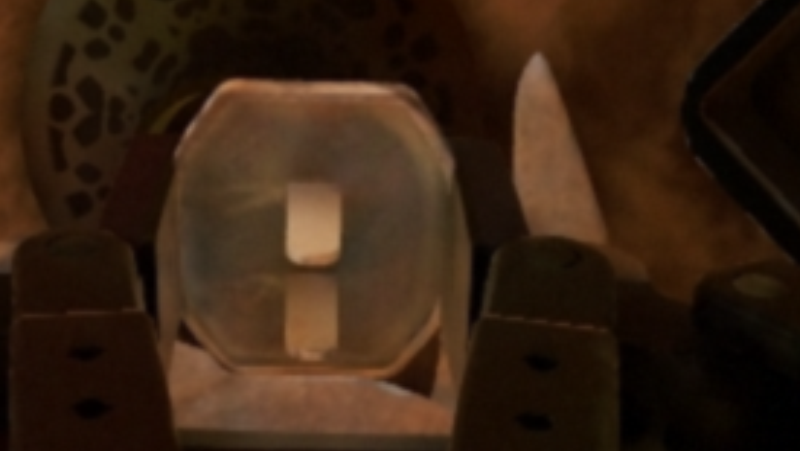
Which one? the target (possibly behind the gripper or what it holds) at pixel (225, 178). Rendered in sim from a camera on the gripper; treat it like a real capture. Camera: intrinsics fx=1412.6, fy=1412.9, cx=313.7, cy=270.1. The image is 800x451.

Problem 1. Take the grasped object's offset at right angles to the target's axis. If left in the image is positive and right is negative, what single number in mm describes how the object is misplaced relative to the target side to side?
-13 mm
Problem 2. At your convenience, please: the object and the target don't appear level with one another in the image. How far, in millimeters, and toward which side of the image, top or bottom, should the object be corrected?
Toward the top, 2 mm
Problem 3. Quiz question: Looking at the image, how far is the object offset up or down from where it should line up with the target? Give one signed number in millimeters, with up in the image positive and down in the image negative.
-2 mm
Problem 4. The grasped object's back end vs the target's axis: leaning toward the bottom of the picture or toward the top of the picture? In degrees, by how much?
down, 18.9°
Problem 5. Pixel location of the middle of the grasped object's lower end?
[313, 228]
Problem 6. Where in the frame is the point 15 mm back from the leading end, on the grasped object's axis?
[312, 290]
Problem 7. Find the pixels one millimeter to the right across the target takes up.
6.9
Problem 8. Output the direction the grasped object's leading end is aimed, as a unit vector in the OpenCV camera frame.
[0.01, -0.50, 0.86]
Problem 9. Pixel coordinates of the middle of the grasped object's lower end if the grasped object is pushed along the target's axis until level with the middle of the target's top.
[314, 194]
